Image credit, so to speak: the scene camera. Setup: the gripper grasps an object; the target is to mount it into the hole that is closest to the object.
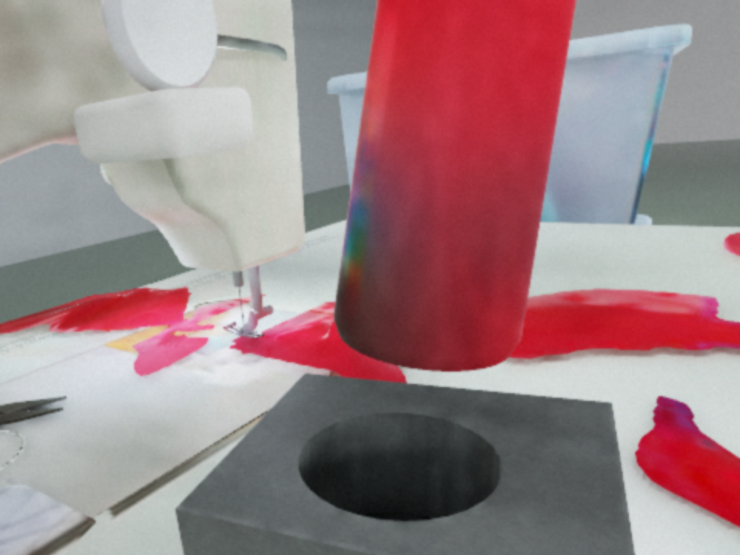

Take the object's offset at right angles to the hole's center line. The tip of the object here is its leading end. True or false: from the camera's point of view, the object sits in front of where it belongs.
False

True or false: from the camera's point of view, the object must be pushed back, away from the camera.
False

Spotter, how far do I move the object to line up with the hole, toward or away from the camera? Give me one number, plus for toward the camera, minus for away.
+22 mm

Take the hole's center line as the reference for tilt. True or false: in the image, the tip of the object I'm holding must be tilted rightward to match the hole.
True

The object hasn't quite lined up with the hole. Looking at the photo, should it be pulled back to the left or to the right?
It should be pulled back to the left.

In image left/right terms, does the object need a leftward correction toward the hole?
Yes
